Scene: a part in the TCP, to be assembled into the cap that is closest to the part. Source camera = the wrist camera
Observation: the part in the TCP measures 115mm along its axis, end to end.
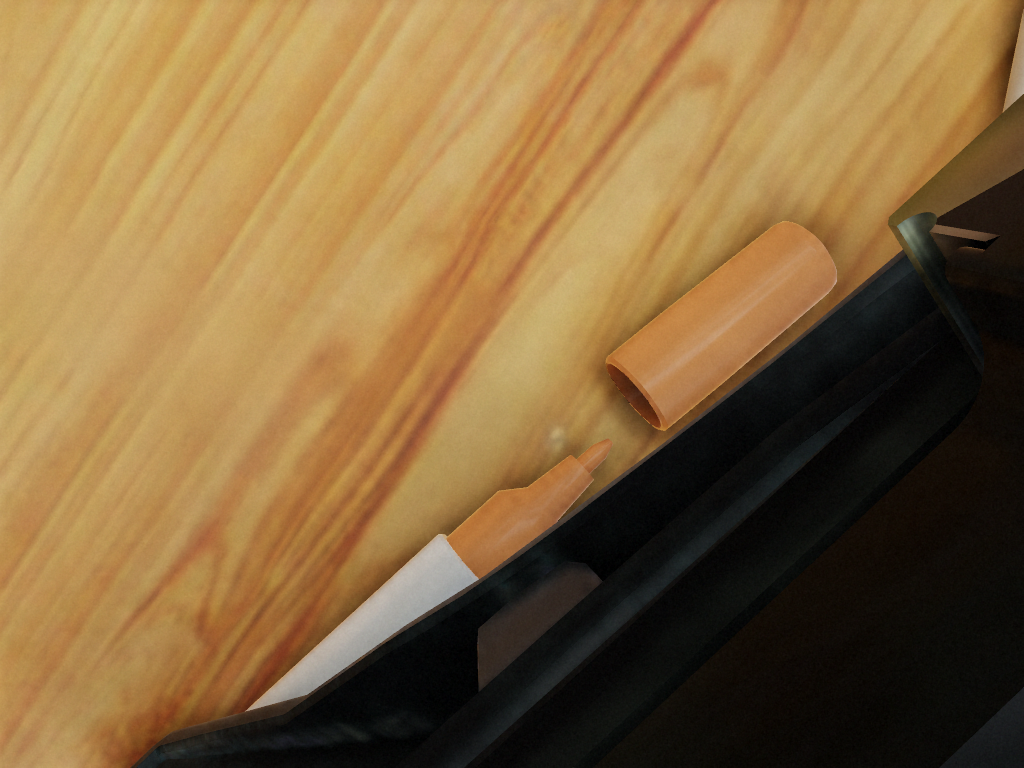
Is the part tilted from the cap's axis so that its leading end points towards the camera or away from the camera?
towards
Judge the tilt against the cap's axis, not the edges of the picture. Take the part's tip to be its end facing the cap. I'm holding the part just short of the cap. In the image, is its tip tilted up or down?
Up
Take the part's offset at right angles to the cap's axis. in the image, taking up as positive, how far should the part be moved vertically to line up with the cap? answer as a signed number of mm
+2.7 mm
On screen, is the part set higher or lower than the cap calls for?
lower
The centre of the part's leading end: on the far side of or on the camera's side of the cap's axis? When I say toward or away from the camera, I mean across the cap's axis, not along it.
camera's side
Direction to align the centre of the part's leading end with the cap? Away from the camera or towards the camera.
away
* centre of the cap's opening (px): (633, 395)
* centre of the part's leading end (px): (610, 441)
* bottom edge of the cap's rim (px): (660, 427)
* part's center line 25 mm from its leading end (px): (467, 573)
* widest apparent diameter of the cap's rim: 82 px
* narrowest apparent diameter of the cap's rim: 16 px
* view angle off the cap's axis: 79°
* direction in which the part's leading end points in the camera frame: [0.74, -0.67, 0.07]
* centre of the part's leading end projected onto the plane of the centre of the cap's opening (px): (648, 409)
